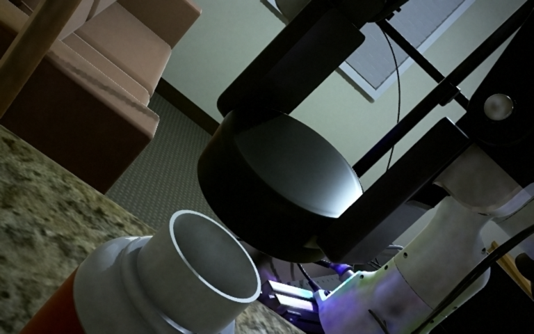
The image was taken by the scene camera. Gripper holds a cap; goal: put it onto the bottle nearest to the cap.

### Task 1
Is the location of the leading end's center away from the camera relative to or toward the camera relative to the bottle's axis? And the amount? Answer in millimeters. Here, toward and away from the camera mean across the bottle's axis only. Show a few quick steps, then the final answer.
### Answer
Leading end at (268,199), bottle at (216,253)
Gap along the axis ≈ 22.5 mm
Pushed straight on, it lands at (210,257)
Its miss has a component of 7.3 px toward the camera
Scale that way ≈ 1.74 px/mm
Offset = 7.3 / 1.74 = 4.2 mm
Final answer: Toward, 4.2 mm
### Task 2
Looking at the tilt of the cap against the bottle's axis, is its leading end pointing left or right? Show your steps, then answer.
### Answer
Leading end at (268,199)
10 mm back along its center line: (289,171)
If it were straight, that would be at (295,171)
The difference has a component of 4.2 px left
At about 4.14 px/mm, that's 4.2 / 4.14 = 1.0 mm
Its rear end leans asin(1.0 / 10) = 6° that way, so its leading end points right
Final answer: Right
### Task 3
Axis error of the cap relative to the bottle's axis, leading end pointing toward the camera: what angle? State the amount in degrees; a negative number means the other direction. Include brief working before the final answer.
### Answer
If it were straight, the cap would be seen about 71° from end-on
It's seen about 58° from end-on
Its rear end leans 71 - 58 = 13° toward the camera, so its leading end points away from the camera
Final answer: -13
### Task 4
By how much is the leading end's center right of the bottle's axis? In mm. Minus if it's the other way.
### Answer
-0.5
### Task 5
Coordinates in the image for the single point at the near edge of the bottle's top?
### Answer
(195,275)
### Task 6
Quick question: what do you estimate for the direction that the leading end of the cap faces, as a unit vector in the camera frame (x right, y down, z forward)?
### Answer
[-0.52, 0.70, 0.50]
